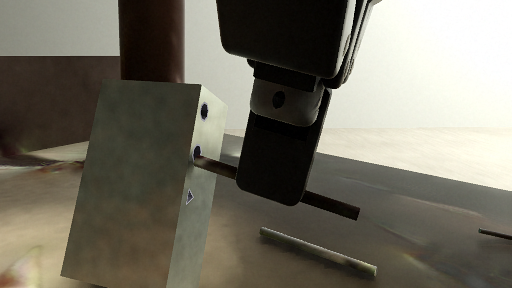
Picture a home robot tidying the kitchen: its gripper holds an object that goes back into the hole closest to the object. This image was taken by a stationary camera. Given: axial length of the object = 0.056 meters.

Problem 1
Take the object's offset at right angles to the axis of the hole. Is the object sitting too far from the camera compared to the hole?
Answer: No
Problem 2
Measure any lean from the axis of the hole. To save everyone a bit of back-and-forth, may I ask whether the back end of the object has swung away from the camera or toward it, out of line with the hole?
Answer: Away
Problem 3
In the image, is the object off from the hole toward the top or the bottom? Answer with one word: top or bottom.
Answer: bottom
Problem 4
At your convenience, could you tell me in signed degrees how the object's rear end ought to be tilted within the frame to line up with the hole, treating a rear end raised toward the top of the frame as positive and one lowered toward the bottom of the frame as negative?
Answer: +11°
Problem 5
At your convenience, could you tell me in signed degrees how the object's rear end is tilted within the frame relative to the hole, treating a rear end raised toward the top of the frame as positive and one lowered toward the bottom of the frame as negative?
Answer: -11°
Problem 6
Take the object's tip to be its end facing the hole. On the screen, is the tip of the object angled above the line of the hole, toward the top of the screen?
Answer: Yes
